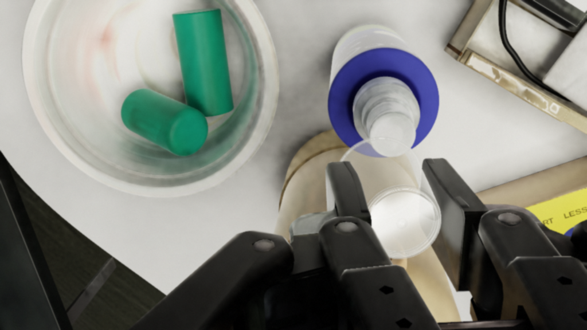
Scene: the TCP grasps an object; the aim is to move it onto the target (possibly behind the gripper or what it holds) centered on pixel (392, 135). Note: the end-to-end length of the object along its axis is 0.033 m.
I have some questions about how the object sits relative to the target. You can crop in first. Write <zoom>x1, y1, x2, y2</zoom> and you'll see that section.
<zoom>310, 80, 470, 240</zoom>
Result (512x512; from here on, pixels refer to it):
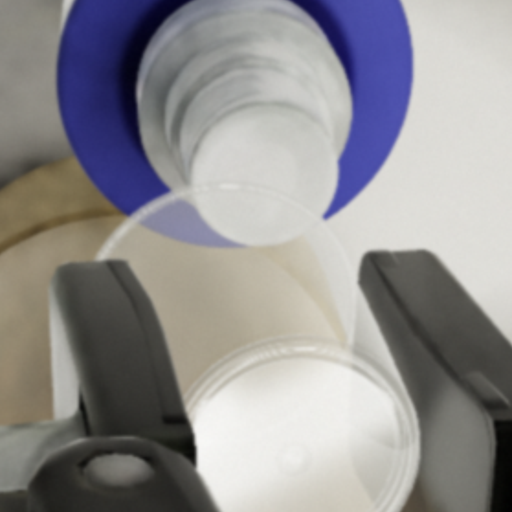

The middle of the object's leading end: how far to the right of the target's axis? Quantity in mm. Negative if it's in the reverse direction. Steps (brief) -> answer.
Leading end at (218, 315), target at (263, 175)
Gap along the axis ≈ 39.2 mm
Pushed straight on, it lands at (199, 201)
Its miss has a component of 68.3 px left
Scale that way ≈ 8.68 px/mm
Offset = 68.3 / 8.68 = 7.9 mm
Answer: -7.9

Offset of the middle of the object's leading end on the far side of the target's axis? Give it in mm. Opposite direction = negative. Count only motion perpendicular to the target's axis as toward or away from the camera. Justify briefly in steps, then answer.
Leading end at (218, 315), target at (263, 175)
Gap along the axis ≈ 39.2 mm
Pushed straight on, it lands at (199, 201)
Its miss has a component of 10.7 px to the far side
Scale that way ≈ 8.23 px/mm
Offset = 10.7 / 8.23 = 1.3 mm
Answer: 1.3

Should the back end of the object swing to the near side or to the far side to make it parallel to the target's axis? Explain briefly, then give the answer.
If it were straight, the object would be seen about 20° from end-on
It's seen about 23° from end-on
Its back end leans 23 - 20 = 3° to the far side, so its leading end points to the near side
Answer: near side

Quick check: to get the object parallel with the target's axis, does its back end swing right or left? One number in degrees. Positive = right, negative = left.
-7
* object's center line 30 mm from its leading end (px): (285, 443)
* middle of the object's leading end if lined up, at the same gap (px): (295, 284)
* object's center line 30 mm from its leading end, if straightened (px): (239, 438)
